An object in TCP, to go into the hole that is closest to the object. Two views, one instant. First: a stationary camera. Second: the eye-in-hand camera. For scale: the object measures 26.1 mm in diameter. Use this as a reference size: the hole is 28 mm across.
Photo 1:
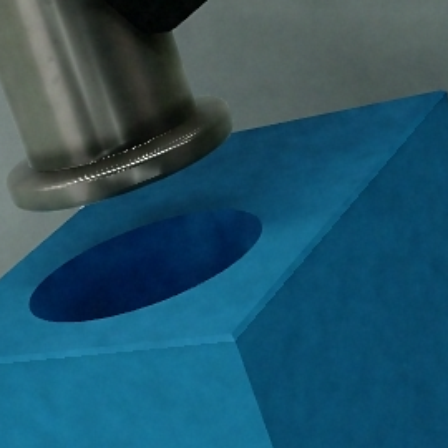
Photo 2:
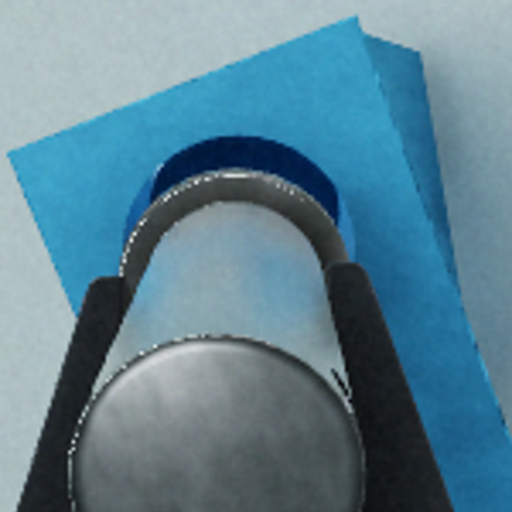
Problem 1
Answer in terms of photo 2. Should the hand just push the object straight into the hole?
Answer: Not yet. Move the object 1.9 mm up in the image. Then guide it straight in.

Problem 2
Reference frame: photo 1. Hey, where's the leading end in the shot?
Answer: [122, 165]

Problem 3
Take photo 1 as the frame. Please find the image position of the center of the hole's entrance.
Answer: [143, 263]

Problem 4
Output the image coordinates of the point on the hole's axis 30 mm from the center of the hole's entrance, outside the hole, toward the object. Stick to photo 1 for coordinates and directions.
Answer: [51, 14]

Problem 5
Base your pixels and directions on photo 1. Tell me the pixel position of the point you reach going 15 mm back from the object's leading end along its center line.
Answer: [78, 38]

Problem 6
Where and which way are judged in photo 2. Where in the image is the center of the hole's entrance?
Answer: [238, 252]

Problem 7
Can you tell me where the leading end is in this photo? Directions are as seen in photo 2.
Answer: [235, 283]

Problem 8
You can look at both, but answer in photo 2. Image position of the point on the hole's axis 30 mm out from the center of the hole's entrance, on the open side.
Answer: [231, 297]

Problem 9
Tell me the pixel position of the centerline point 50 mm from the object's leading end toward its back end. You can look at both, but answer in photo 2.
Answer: [222, 414]

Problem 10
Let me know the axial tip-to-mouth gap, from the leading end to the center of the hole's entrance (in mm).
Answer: 11.3 mm

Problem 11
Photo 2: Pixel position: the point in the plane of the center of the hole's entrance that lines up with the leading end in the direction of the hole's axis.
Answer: [237, 267]

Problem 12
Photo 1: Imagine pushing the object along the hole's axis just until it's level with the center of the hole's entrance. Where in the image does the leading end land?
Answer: [155, 256]

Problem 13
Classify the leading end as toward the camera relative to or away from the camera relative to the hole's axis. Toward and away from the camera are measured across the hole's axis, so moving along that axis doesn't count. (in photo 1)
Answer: away
